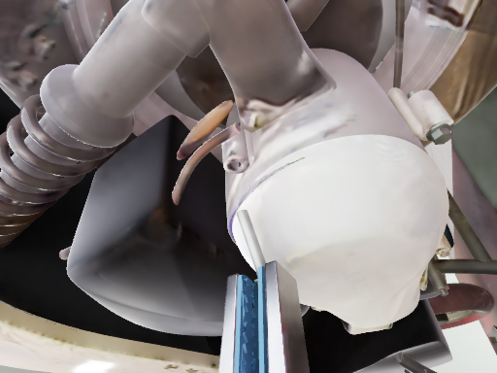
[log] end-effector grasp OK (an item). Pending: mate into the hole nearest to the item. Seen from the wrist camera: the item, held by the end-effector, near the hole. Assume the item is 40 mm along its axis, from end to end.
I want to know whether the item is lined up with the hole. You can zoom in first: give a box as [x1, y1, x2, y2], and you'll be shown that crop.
[160, 120, 290, 250]
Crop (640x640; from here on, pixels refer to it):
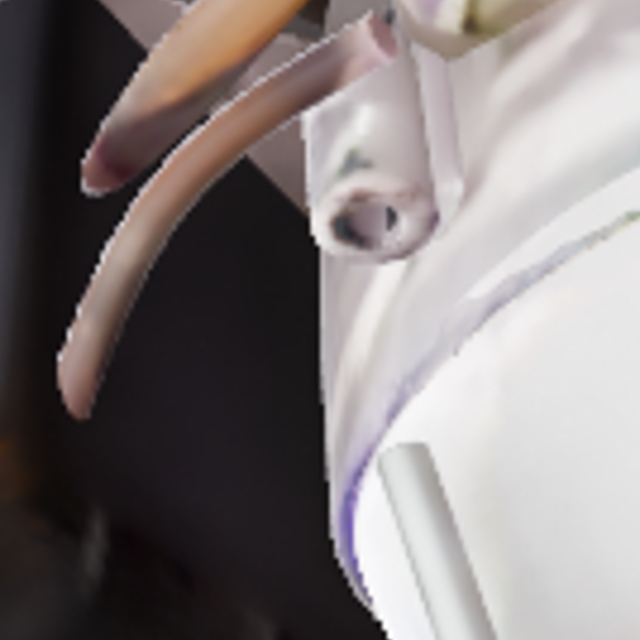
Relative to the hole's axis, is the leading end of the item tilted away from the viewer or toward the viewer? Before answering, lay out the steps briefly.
If it were straight, the item would be seen about 58° from end-on
It's seen about 75° from end-on
Its back end leans 75 - 58 = 17° away from the viewer, so its leading end points toward the viewer
=> Toward
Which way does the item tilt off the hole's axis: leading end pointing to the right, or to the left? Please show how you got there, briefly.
Leading end at (399, 449)
20 mm back along its center line: (464, 633)
If it were straight, that would be at (415, 626)
The difference has a component of 49.7 px to the right
At about 10.25 px/mm, that's 49.7 / 10.25 = 4.8 mm
Its back end leans asin(4.8 / 20) = 14° that way, so its leading end points to the left
=> Left
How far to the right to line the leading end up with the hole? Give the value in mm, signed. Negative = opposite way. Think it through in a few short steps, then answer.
Leading end at (399, 449), hole at (375, 226)
Gap along the axis ≈ 30.1 mm
Pushed straight in, it lands at (381, 229)
Its miss has a component of 5.1 px to the right
Scale that way ≈ 8.6 px/mm
Offset = 5.1 / 8.6 = 0.6 mm
=> -0.6
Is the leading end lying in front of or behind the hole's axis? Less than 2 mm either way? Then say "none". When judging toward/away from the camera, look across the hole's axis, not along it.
none
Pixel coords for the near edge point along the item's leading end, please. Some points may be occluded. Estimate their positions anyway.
(401, 440)
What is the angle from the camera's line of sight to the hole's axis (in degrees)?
49 degrees
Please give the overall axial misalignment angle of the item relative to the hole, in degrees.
22 degrees
